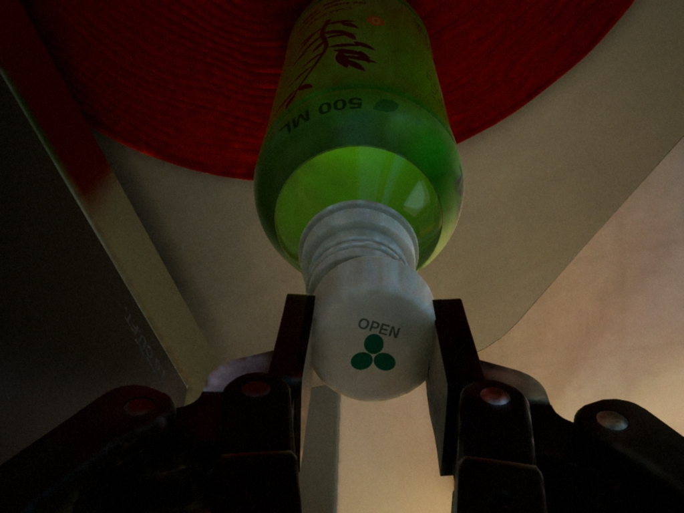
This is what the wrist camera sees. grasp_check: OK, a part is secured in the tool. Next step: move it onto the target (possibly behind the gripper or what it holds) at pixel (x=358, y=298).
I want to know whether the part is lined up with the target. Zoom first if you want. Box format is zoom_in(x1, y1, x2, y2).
zoom_in(240, 180, 450, 390)
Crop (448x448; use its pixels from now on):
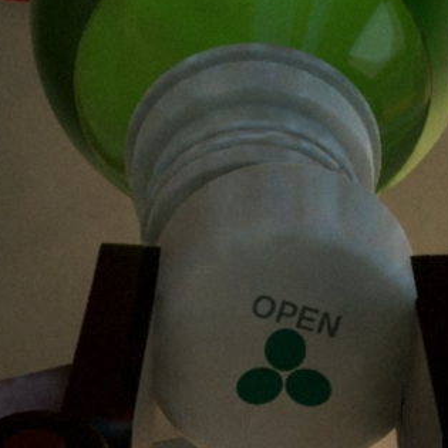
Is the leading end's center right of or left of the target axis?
Right
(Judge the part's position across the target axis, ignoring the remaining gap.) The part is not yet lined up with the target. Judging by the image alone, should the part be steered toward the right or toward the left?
Toward the left
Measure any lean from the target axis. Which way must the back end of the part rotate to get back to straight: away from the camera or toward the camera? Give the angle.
Away from the camera, 10°
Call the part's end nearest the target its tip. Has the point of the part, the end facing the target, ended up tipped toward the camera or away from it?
Away from it
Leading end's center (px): (282, 280)
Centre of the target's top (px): (252, 253)
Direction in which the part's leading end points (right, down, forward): [0.03, -0.38, 0.93]
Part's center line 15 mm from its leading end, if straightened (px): (284, 366)
